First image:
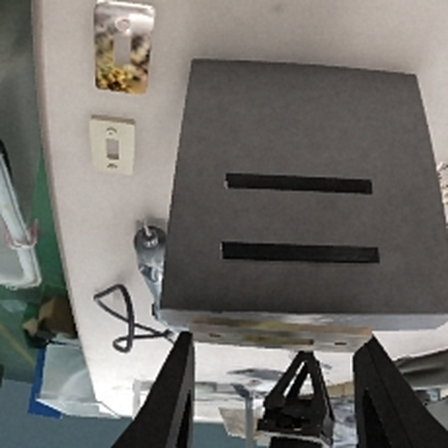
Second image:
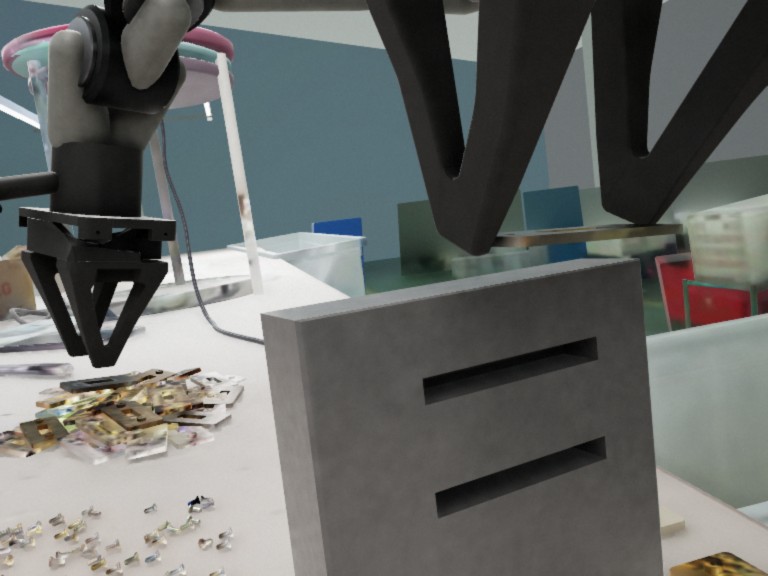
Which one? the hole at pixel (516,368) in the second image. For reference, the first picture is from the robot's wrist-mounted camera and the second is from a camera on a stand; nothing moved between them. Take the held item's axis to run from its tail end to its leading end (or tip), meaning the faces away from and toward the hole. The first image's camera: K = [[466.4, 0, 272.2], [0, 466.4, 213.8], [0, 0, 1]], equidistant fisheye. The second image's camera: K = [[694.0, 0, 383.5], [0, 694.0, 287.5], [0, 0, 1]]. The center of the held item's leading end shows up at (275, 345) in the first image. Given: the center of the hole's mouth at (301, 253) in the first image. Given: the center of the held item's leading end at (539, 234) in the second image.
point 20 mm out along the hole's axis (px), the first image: (310, 225)
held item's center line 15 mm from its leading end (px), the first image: (279, 332)
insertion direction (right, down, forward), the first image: [-0.07, 0.45, 0.89]
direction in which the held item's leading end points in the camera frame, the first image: [-0.05, 0.49, 0.87]
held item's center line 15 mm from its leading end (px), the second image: (589, 234)
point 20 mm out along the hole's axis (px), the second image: (580, 382)
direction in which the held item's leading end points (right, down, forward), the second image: [-0.49, -0.07, 0.87]
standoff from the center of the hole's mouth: 2.5 mm
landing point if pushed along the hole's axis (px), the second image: (532, 234)
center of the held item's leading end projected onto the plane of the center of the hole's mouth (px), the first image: (275, 347)
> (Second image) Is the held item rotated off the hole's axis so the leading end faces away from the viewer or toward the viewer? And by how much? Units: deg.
1 degree toward
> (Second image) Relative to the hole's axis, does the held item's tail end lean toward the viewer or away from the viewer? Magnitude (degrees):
1 degree away
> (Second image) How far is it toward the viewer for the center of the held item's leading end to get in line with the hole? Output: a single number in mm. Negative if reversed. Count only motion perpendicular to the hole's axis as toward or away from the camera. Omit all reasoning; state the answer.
1.3
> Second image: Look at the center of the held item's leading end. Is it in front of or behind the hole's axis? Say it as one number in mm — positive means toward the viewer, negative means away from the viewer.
-1.3
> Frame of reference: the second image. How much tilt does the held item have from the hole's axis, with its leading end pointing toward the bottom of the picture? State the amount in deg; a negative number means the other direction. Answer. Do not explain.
-2
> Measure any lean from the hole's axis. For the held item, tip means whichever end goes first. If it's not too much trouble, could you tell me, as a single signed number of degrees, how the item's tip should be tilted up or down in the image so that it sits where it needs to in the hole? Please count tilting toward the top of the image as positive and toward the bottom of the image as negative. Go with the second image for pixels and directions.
-2°
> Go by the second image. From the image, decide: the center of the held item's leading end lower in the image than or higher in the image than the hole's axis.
higher
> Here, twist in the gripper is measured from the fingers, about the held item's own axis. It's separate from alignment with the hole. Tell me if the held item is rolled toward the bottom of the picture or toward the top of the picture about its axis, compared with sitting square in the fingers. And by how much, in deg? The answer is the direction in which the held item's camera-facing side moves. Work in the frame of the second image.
4 degrees up
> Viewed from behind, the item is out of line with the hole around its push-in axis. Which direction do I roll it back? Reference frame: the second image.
Counterclockwise
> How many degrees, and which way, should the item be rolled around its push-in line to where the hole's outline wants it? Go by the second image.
3° counterclockwise.
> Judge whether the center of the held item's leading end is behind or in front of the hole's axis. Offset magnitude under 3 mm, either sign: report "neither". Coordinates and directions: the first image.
in front
